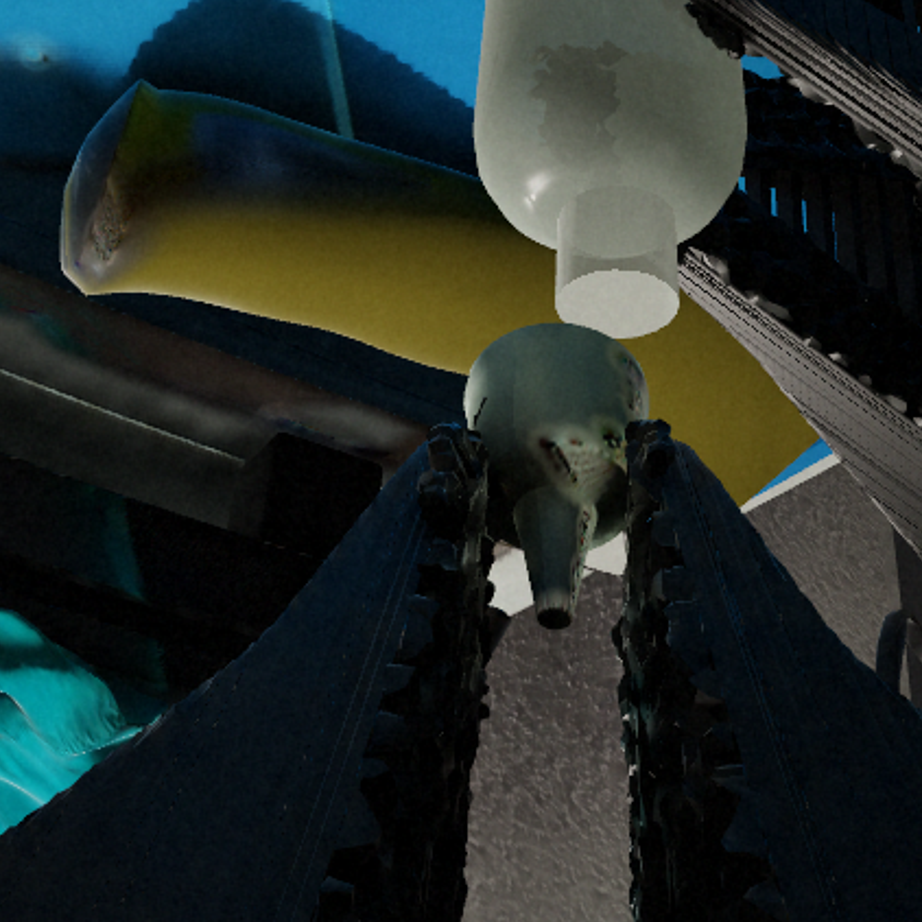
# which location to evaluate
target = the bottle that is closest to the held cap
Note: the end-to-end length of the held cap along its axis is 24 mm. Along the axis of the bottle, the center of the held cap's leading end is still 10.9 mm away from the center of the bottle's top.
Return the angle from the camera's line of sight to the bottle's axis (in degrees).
56.0

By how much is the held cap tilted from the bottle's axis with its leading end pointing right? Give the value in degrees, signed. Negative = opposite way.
-0.9

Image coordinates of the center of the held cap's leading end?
(557, 394)

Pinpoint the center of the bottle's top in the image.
(617, 305)

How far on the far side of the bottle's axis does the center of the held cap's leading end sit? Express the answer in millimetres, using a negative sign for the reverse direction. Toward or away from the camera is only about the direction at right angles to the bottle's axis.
-3

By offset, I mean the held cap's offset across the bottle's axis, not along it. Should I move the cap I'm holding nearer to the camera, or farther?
I should move it farther.

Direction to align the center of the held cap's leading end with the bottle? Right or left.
Right

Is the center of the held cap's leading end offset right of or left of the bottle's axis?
Left

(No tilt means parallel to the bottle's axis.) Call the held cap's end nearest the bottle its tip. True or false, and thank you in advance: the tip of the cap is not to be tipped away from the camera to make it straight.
True

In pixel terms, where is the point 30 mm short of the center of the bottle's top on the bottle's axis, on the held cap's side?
(617, 629)

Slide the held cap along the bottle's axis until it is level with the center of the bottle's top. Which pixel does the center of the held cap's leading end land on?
(560, 284)

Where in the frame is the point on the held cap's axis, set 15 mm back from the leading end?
(554, 526)

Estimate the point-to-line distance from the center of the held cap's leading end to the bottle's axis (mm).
6
